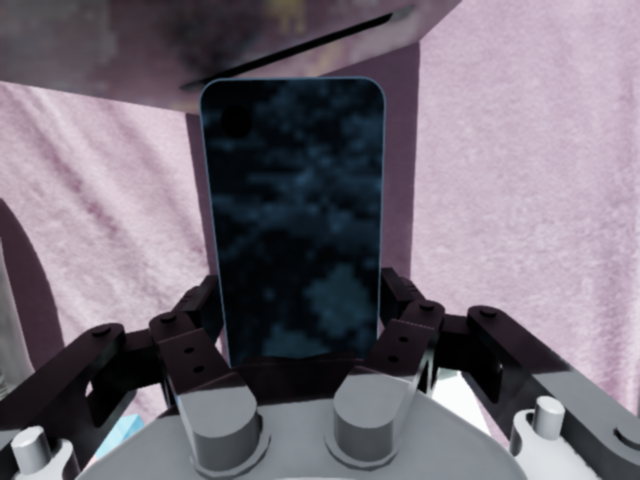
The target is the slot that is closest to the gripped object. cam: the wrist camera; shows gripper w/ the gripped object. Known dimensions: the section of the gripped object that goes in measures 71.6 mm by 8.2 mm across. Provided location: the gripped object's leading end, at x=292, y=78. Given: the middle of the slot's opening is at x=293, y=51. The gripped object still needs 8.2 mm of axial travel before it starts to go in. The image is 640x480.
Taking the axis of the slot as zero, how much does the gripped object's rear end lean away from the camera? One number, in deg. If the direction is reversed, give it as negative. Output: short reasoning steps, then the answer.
If it were straight, the gripped object would be seen about 81° from end-on
It's seen about 80° from end-on
Its rear end leans 81 - 80 = 1° towards the camera, so its leading end points away from the camera
Answer: -1
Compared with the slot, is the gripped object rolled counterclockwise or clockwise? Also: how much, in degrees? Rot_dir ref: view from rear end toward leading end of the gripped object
3 degrees clockwise
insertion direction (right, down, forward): [-0.30, -0.91, -0.29]
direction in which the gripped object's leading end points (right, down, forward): [-0.03, -0.96, -0.28]
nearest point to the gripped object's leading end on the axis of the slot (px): x=300, y=74
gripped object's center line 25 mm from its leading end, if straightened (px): x=311, y=143
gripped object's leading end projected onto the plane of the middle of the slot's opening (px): x=284, y=55
